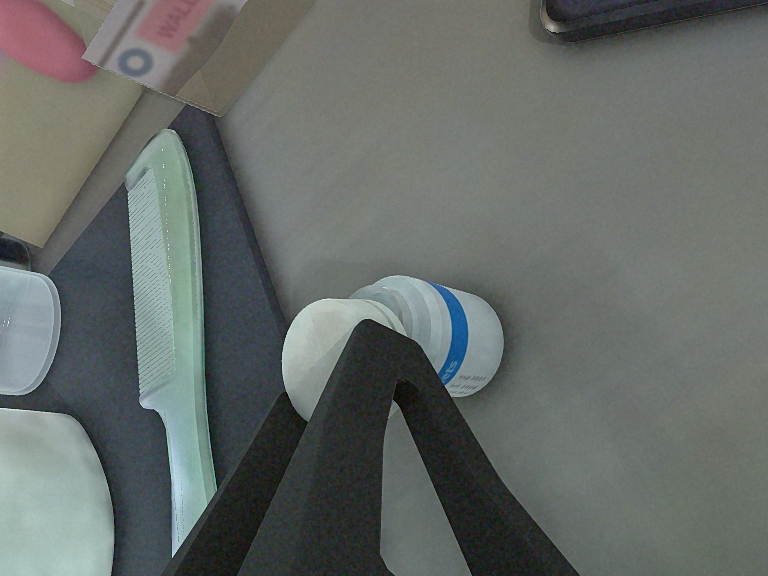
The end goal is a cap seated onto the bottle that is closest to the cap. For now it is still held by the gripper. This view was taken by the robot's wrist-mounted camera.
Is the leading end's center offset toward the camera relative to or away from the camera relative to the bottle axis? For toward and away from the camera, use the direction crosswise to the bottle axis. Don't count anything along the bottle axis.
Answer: Toward
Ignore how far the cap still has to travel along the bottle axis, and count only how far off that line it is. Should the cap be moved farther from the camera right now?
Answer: Yes
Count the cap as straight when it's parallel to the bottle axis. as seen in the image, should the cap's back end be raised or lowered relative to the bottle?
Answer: it should be raised.
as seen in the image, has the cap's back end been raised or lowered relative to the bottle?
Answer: it's been lowered.
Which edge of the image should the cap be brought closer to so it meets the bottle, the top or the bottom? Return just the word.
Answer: top
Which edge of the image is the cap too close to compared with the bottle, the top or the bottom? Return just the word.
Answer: bottom
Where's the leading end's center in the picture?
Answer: x=362, y=362
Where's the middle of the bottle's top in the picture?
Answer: x=368, y=328
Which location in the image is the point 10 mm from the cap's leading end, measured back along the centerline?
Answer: x=330, y=363
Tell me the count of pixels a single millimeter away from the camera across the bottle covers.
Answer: 3.1
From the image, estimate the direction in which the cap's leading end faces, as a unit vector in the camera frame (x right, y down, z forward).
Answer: [0.65, 0.06, 0.76]
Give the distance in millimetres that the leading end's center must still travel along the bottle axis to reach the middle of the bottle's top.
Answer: 9.2 mm
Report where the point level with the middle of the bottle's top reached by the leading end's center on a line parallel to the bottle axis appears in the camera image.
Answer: x=389, y=365
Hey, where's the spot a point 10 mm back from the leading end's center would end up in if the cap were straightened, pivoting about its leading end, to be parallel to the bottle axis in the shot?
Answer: x=330, y=358
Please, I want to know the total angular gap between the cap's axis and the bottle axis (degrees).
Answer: 6°
